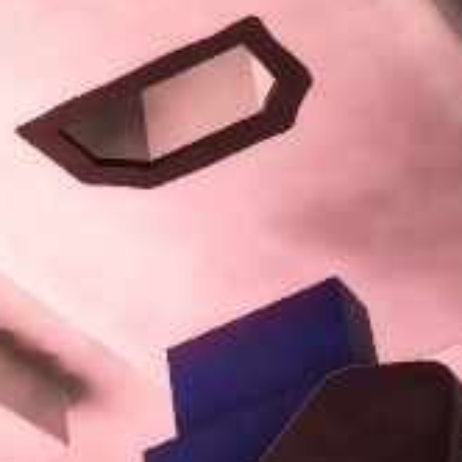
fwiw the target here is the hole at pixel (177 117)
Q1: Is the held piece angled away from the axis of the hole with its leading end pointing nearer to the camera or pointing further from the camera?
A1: Further
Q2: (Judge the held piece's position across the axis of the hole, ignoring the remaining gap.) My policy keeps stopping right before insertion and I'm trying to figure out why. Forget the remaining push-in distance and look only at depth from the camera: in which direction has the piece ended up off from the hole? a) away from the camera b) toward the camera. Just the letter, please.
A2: a
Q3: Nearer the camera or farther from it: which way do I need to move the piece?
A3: Nearer the camera.
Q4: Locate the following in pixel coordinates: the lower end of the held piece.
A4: [272, 334]
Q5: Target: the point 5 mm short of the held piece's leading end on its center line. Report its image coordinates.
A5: [279, 382]
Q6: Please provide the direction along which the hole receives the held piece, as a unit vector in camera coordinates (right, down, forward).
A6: [-0.15, -0.80, 0.58]
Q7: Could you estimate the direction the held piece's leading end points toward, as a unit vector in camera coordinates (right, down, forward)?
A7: [-0.13, -0.75, 0.65]
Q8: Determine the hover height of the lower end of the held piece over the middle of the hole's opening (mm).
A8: 15.6
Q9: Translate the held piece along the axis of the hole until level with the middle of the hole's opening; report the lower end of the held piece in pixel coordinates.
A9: [247, 189]
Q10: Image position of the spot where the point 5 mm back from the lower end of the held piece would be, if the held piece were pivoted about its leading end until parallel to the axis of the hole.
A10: [280, 384]
